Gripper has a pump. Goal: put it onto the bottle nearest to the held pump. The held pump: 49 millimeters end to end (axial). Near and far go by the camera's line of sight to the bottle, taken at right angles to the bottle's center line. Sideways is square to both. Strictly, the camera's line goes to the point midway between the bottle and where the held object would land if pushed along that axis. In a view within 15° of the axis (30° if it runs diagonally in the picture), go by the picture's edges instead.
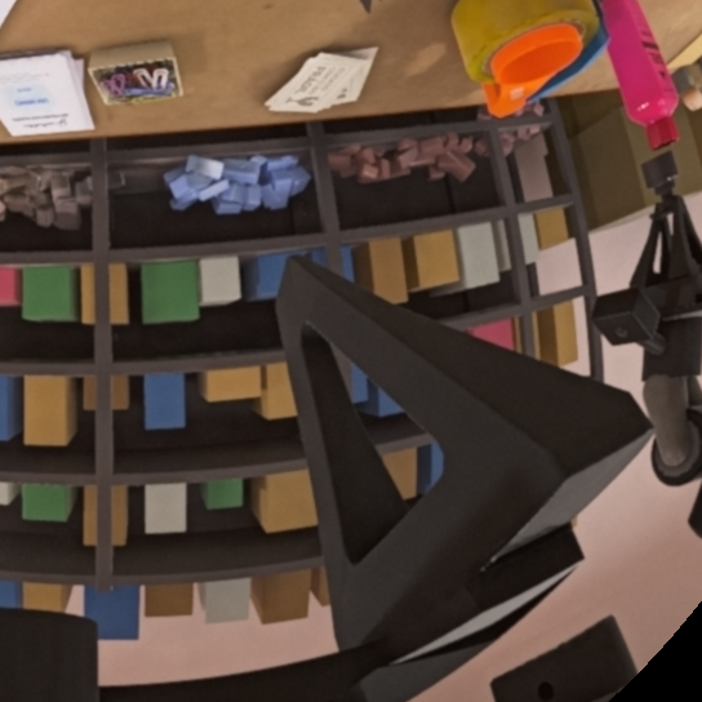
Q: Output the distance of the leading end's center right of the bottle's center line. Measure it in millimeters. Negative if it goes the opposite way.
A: -11.9
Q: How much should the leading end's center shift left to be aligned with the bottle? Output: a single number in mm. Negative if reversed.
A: -11.9
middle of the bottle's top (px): (665,144)
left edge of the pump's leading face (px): (639,165)
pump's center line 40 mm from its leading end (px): (668,202)
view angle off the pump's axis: 87.3 degrees
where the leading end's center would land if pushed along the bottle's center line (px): (654,151)
